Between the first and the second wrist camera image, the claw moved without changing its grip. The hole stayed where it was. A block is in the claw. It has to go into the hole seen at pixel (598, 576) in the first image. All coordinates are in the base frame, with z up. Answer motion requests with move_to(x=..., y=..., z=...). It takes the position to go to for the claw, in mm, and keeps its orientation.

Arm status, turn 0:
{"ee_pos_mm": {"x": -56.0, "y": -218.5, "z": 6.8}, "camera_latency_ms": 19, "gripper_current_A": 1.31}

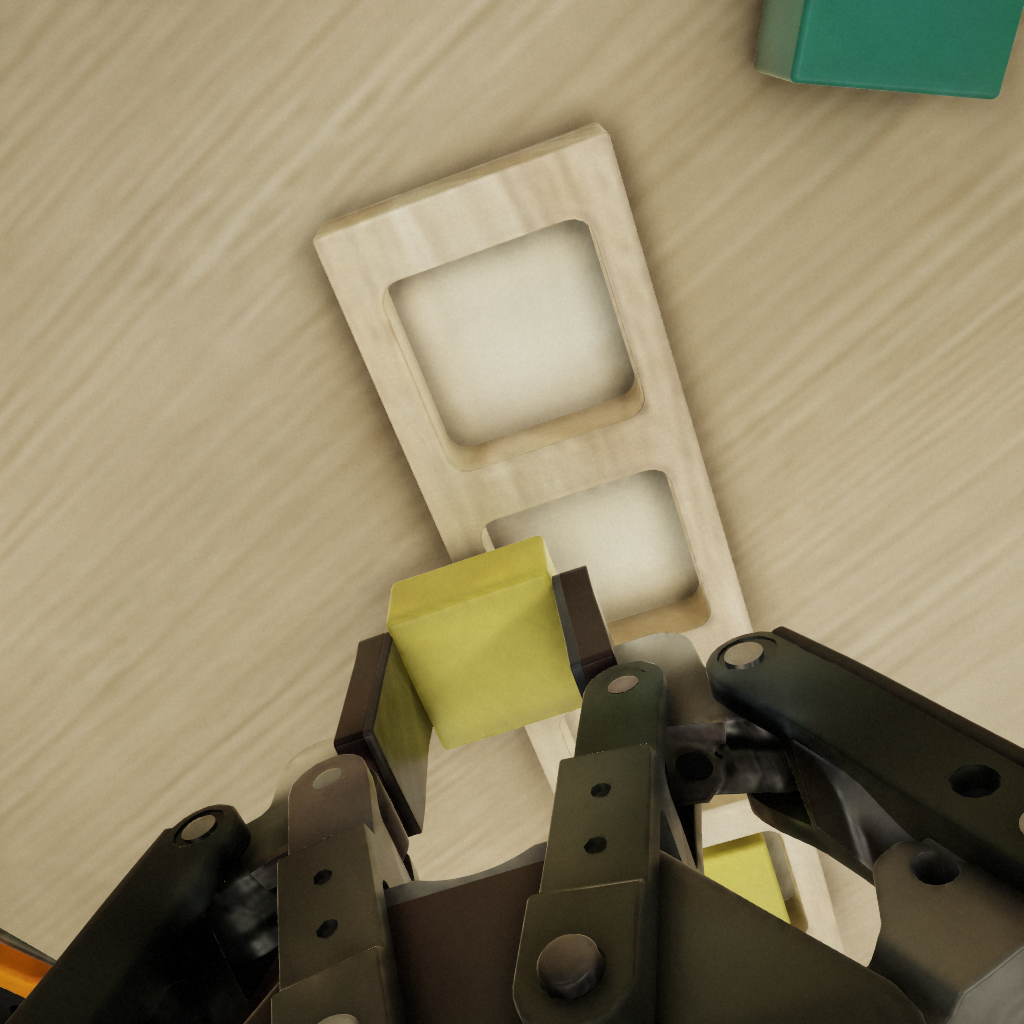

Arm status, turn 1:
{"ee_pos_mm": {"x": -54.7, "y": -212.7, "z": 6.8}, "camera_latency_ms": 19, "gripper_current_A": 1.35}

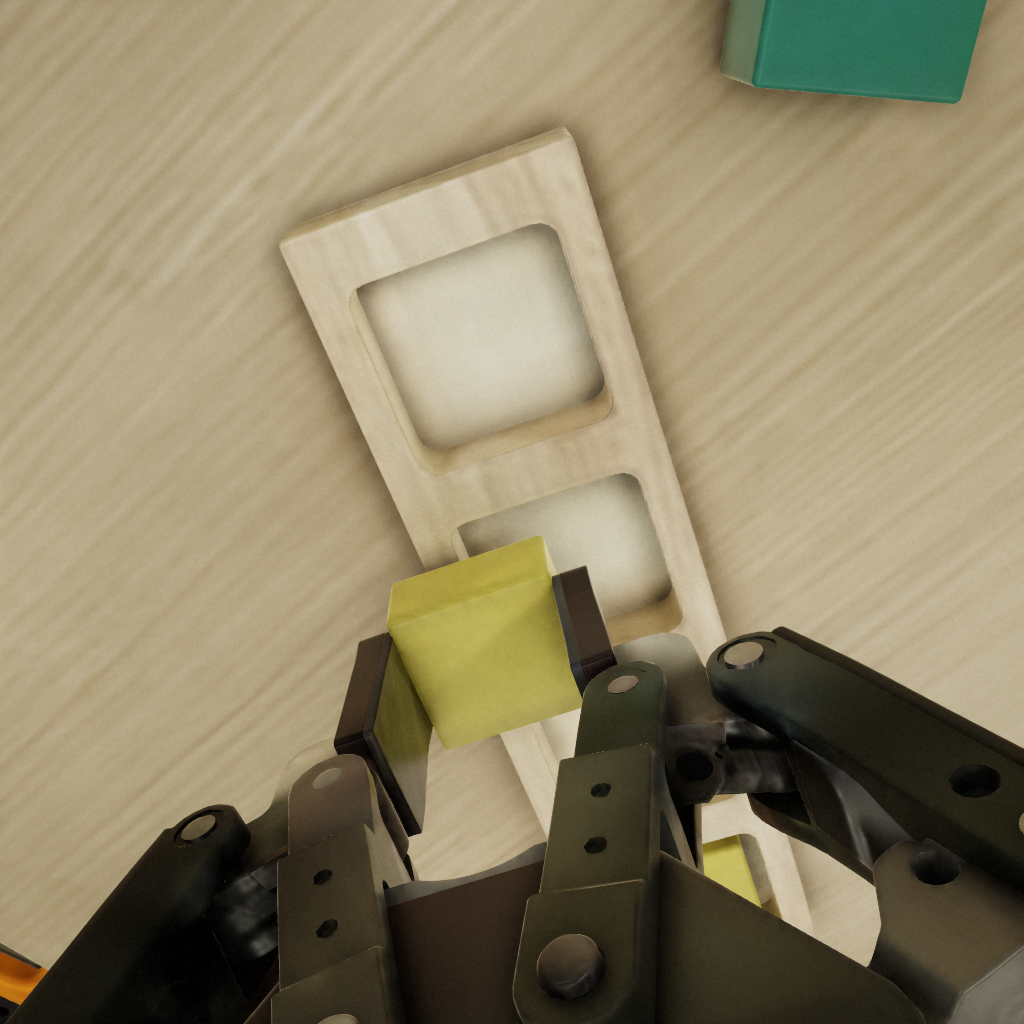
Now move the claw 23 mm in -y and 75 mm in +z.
move_to(x=-54.7, y=-235.7, z=81.8)
